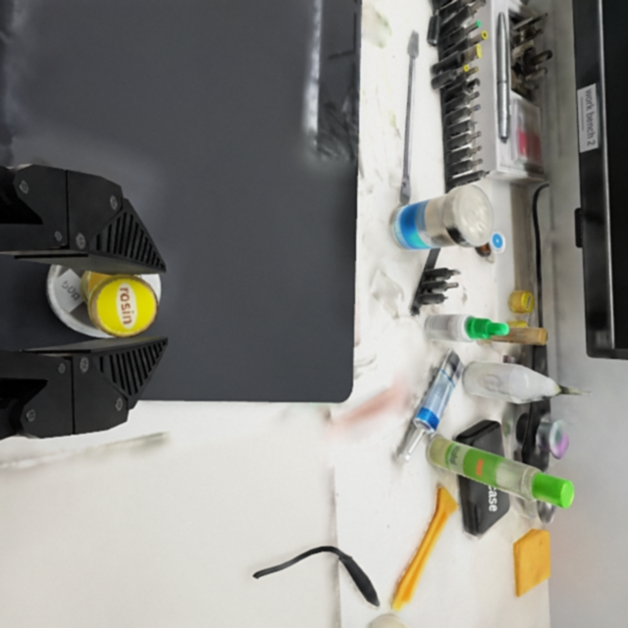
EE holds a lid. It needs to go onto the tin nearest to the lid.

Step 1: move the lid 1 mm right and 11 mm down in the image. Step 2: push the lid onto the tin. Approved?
No. That move goes the wrong way. Shift the lid 1 mm right and 11 mm up in the image. Then slide it straight on.
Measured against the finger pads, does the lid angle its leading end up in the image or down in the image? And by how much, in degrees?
0°
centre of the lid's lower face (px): (122, 306)
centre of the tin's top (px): (113, 286)
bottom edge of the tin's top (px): (113, 311)
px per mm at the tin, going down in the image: 1.9
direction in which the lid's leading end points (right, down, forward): [-0.58, 0.00, 0.81]
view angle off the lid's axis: 11°
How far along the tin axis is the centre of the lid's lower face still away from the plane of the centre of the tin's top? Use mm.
Hard to tell from nearly end-on: about 19 to 45 mm. A side view would help.
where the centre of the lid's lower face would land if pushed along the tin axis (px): (112, 307)
